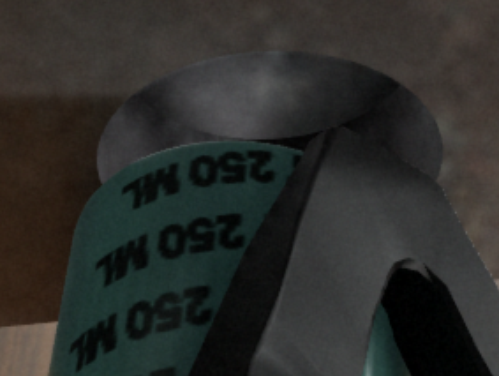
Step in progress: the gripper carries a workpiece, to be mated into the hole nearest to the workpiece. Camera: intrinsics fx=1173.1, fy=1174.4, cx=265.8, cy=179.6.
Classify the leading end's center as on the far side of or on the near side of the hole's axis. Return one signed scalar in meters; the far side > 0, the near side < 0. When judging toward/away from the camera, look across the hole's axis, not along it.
0.0051

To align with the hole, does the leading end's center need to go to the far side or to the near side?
near side

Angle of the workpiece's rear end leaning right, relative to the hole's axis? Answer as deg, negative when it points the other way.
-5.0

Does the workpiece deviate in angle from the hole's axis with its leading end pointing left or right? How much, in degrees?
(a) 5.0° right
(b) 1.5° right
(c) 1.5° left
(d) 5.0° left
a

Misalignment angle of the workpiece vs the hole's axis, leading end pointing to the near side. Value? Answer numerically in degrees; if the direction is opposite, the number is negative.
-7.0

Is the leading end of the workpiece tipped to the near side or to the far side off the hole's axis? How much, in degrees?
far side, 7.0°
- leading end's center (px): x=244, y=250
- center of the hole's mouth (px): x=270, y=167
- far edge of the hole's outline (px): x=271, y=260
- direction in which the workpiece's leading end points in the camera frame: [0.06, -0.73, 0.68]
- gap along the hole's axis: 0.0064 m
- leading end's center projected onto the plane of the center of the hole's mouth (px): x=243, y=198
